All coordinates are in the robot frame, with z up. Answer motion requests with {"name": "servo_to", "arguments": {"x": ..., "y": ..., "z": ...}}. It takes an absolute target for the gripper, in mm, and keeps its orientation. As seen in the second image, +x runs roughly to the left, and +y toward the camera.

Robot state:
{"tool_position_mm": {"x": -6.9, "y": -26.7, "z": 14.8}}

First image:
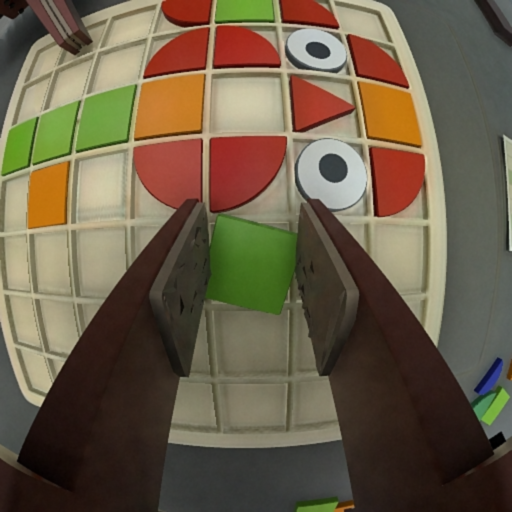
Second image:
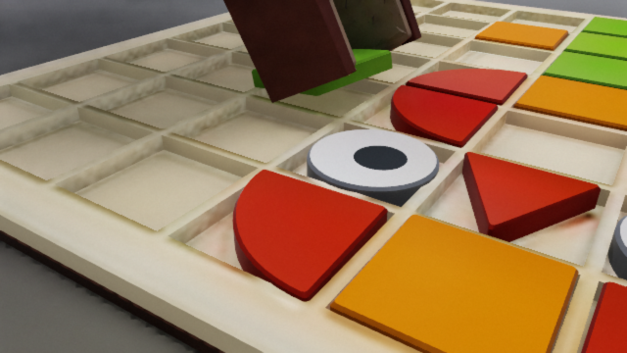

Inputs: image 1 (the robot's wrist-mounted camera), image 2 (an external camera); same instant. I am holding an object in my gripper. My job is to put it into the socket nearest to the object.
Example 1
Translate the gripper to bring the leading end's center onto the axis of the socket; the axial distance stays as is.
{"name": "servo_to", "arguments": {"x": -6.9, "y": -27.1, "z": 14.8}}
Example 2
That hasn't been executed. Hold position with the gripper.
{"name": "servo_to", "arguments": {"x": -6.9, "y": -26.7, "z": 14.8}}
